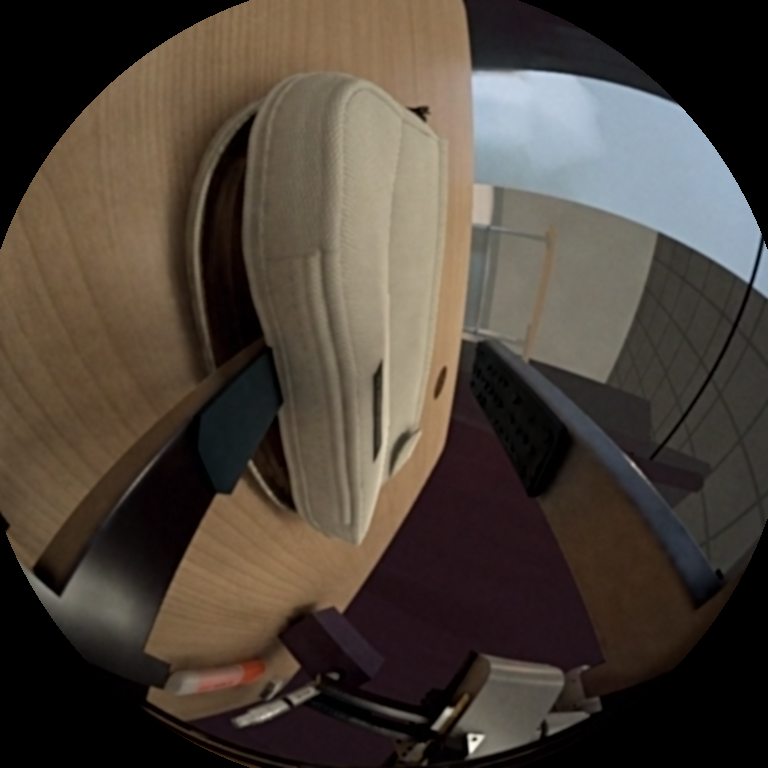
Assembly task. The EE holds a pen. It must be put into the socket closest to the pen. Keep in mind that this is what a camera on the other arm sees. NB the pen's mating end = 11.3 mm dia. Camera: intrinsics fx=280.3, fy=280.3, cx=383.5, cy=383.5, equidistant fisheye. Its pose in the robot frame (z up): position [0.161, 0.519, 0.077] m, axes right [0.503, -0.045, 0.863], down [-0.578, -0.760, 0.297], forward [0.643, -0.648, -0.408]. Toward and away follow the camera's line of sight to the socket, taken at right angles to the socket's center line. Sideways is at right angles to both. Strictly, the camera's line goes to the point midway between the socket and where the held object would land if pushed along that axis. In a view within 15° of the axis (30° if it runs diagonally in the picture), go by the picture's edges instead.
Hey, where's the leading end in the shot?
[337, 674]

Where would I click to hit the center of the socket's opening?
[338, 674]

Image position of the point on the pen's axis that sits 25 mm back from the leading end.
[327, 680]

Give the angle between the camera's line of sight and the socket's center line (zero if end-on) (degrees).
28.6

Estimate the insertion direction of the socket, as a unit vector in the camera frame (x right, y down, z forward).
[0.17, 0.59, 0.79]

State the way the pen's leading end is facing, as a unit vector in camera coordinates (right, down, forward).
[0.19, 0.67, 0.72]

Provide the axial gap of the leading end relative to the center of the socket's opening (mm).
2

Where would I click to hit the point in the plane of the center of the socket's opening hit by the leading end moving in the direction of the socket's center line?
[338, 673]

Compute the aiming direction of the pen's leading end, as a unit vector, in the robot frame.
[0.16, -0.98, 0.07]

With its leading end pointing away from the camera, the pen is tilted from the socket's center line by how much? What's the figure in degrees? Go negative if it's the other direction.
4.3

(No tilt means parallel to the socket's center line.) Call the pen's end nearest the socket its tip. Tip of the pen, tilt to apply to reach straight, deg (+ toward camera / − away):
4.3°

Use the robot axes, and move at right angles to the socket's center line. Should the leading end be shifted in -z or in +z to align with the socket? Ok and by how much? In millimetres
0 mm

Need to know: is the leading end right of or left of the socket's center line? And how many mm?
0 mm

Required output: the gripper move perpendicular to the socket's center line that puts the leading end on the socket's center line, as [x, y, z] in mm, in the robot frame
[0.0, 0.0, 0.5]

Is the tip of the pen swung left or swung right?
It's swung right.

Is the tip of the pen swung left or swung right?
It's swung right.
